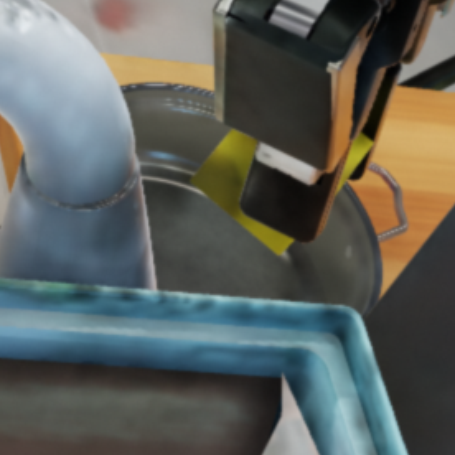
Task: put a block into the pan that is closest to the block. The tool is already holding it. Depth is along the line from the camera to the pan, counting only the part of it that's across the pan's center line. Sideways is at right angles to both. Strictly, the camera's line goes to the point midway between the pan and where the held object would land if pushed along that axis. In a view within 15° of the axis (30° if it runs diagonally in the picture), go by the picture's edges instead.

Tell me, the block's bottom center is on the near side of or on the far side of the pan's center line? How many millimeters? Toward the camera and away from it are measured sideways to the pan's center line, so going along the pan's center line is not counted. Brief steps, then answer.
Bottom at (254, 192), pan at (216, 214)
Gap along the axis ≈ 18.6 mm
Pushed straight in, it lands at (227, 236)
Its miss has a component of 12.6 px to the near side
Scale that way ≈ 2.43 px/mm
Offset = 12.6 / 2.43 = 5.2 mm
So: near side, 5.2 mm
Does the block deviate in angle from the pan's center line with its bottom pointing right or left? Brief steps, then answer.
Bottom at (254, 192)
10 mm back along its center line: (273, 171)
If it were straight, that would be at (269, 168)
The difference has a component of 4.9 px right
At about 3.83 px/mm, that's 4.9 / 3.83 = 1.3 mm
Its back end leans asin(1.3 / 10) = 7° that way, so its bottom points left
So: left
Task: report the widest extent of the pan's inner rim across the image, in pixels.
351 px
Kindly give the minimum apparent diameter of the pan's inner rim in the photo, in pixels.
230 px
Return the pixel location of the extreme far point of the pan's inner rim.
(273, 121)
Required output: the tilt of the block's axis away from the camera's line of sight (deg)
49°
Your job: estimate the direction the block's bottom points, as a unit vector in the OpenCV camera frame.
[-0.39, 0.64, 0.67]
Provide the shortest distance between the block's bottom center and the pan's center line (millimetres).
7.7 mm
